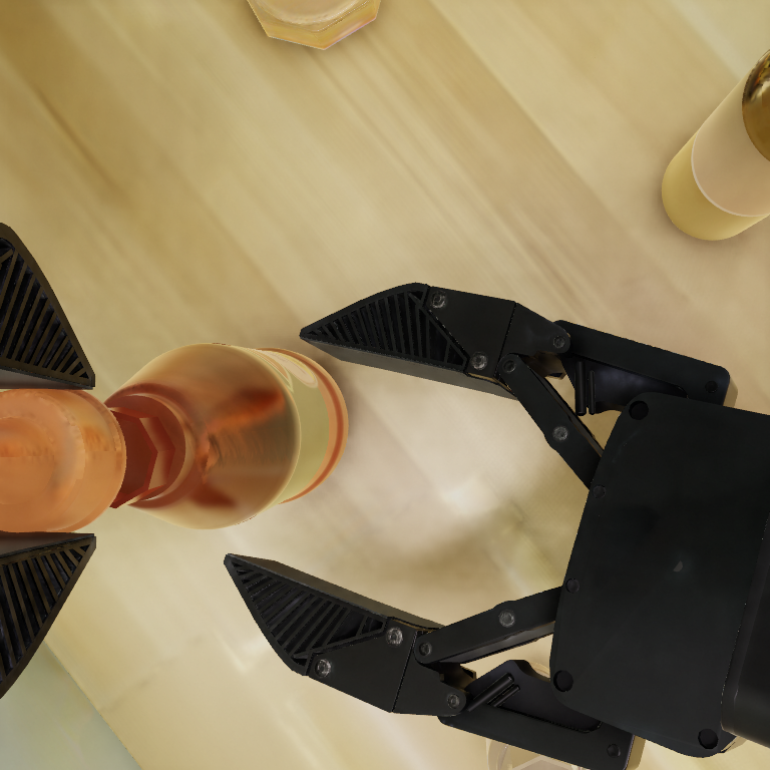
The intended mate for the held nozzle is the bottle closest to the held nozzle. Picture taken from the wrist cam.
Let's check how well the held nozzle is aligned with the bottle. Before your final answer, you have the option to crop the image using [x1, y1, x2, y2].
[0, 310, 260, 570]
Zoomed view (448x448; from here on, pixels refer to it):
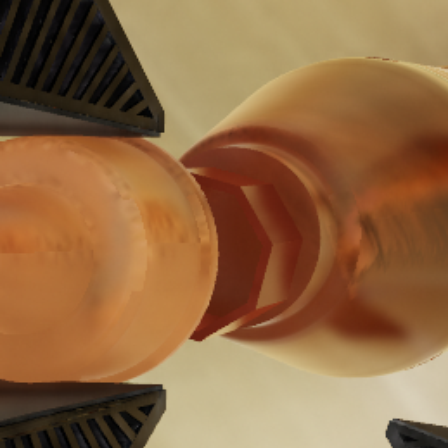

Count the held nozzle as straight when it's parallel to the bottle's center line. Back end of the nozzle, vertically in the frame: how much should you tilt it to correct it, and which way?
4°, down

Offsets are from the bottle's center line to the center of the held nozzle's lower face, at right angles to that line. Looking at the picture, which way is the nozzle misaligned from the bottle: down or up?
Up
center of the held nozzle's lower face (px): (97, 256)
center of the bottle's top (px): (188, 255)
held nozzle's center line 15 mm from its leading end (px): (36, 257)
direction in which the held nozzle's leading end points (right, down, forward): [0.12, 0.07, 0.99]

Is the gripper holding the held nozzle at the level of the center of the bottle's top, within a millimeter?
no
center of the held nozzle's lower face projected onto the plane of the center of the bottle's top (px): (186, 242)
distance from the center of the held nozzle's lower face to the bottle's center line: 2 mm
